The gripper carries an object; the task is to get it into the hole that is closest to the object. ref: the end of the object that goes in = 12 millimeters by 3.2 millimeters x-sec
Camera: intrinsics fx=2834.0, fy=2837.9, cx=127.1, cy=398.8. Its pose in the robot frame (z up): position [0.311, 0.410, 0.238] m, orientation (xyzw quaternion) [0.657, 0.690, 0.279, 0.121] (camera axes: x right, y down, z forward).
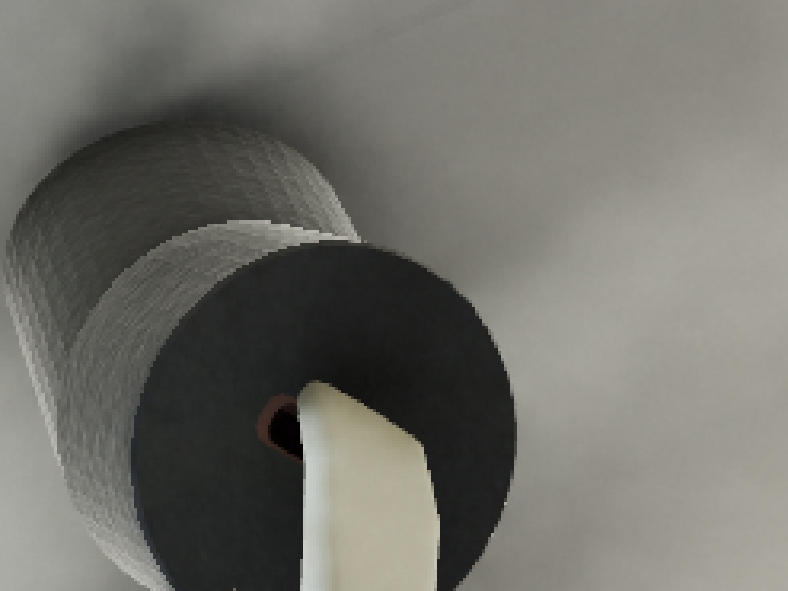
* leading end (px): (359, 421)
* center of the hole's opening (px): (331, 451)
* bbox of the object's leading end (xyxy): [307, 383, 411, 458]
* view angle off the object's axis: 12°
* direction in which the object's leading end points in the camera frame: [0.03, -0.18, 0.98]
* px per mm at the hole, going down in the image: 11.7
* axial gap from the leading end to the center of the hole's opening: 0.0017 m
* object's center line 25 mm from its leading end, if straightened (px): (493, 470)
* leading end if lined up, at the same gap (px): (339, 454)
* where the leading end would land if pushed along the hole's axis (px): (351, 418)
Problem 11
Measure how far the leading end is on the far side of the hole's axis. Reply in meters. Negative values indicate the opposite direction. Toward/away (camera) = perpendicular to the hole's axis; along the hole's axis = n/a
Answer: +0.0007
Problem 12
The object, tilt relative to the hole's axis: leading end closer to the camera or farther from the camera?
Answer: farther
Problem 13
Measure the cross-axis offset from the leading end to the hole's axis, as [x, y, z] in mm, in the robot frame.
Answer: [2.4, -1.8, 1.3]
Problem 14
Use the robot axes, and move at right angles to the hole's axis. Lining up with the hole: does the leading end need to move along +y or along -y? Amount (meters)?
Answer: 0.0018 m -y
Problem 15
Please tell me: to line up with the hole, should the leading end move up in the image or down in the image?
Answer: down
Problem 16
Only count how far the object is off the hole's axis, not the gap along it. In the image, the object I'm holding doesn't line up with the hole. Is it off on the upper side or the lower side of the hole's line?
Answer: upper
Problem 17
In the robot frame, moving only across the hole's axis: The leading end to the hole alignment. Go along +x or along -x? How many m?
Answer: 0.0024 m +x
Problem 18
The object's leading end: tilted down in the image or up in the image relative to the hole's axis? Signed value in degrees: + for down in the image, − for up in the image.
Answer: -10
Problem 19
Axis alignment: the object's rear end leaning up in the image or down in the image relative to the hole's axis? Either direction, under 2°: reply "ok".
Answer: down
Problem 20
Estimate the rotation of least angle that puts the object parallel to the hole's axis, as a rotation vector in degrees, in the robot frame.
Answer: [-19, -2, -9]
